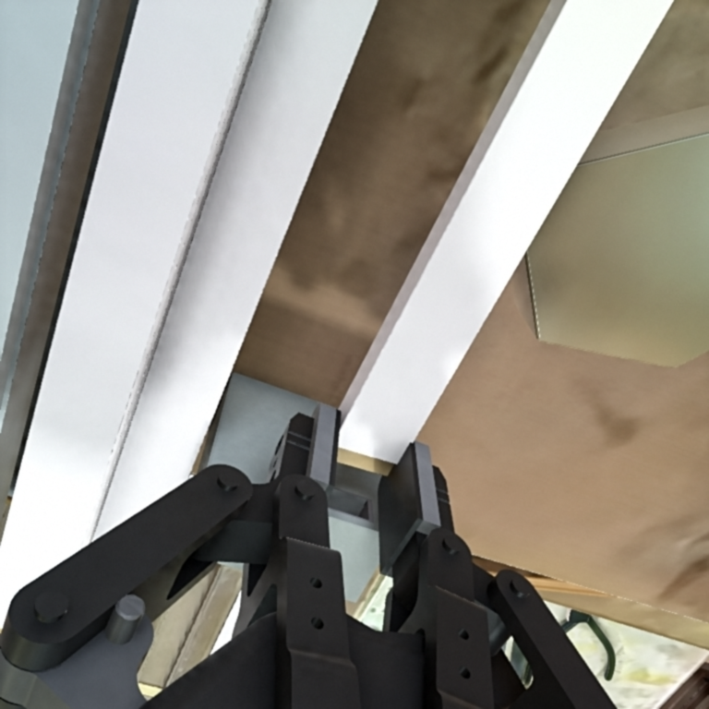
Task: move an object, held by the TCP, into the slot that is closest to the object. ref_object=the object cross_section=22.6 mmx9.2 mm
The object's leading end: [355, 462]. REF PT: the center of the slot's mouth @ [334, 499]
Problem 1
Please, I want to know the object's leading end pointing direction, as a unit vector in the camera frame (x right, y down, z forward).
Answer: [-0.42, 0.82, 0.39]
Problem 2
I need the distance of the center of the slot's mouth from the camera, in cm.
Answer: 21.6 cm
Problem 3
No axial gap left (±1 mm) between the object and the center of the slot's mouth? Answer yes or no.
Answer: No
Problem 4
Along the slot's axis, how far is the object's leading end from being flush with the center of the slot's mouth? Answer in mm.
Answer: 16.5 mm
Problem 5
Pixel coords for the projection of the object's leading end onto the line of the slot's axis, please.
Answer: [355, 460]
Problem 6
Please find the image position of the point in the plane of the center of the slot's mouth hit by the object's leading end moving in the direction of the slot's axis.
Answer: [334, 502]
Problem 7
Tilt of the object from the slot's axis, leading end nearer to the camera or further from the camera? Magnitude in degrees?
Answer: Nearer, 1.8 degrees
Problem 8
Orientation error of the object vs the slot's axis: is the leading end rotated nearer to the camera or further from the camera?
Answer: Nearer
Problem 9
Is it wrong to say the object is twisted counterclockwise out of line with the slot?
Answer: No
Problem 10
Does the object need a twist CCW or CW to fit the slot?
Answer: It needs a 6.1° twist CW.
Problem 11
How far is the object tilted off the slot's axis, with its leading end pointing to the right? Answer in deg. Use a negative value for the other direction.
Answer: -0.9
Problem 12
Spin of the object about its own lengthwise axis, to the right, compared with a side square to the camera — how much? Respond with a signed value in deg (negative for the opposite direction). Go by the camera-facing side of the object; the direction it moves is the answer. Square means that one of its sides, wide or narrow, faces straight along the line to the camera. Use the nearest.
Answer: 24.8
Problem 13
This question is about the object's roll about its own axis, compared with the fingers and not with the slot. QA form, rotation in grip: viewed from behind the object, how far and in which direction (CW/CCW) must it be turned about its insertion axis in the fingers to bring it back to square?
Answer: 8.3° CW
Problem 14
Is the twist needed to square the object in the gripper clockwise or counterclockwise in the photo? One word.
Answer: clockwise
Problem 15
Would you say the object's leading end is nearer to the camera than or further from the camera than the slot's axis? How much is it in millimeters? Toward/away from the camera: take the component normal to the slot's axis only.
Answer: Nearer, 1.6 mm
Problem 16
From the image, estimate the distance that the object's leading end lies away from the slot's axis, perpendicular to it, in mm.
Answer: 1.6 mm
